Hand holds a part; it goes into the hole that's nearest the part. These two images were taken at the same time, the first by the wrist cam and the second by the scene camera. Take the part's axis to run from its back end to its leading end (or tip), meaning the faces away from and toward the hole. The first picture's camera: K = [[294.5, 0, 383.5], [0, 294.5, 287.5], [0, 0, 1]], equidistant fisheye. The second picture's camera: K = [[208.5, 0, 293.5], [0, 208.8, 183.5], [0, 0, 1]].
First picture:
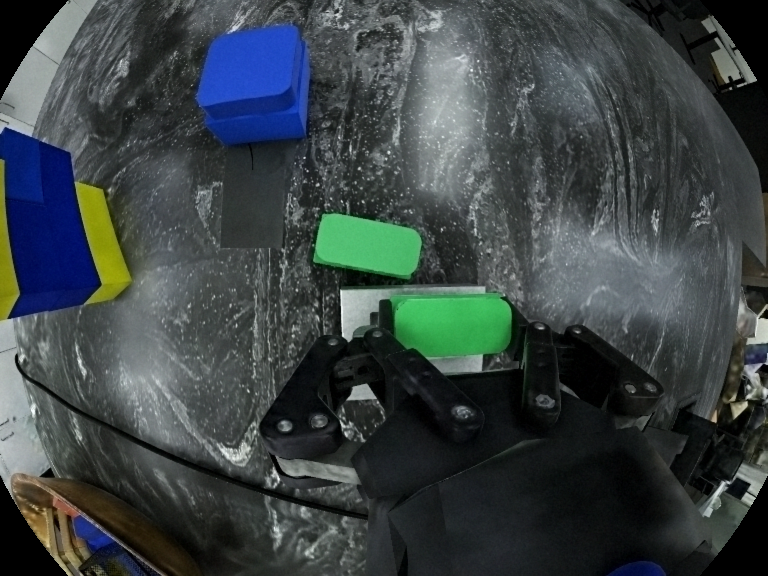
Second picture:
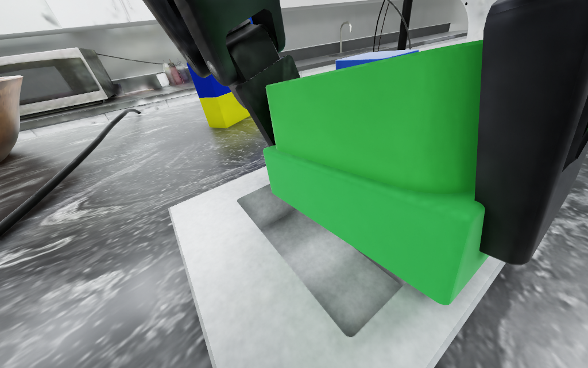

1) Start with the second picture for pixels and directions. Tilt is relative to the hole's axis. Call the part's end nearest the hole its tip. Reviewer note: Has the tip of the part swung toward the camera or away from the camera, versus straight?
The tip has swung 10° toward the camera.

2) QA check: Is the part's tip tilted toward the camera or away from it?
The tip is tilted 10° toward the camera.

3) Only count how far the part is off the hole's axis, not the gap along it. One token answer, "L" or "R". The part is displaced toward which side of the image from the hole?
R

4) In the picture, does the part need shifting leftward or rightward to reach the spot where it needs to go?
It needs shifting leftward.

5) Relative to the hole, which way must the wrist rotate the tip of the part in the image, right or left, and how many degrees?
Left, 2 degrees

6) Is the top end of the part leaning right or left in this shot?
Left.
